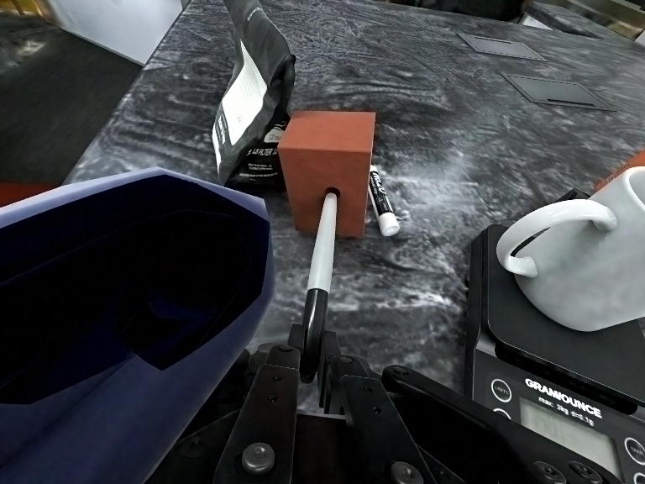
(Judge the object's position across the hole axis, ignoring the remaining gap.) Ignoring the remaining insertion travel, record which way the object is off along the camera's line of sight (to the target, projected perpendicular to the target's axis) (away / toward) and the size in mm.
Away, 1.8 mm
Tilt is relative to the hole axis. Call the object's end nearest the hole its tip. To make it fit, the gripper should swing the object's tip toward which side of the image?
Right
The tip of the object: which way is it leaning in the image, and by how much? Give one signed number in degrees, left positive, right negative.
4°
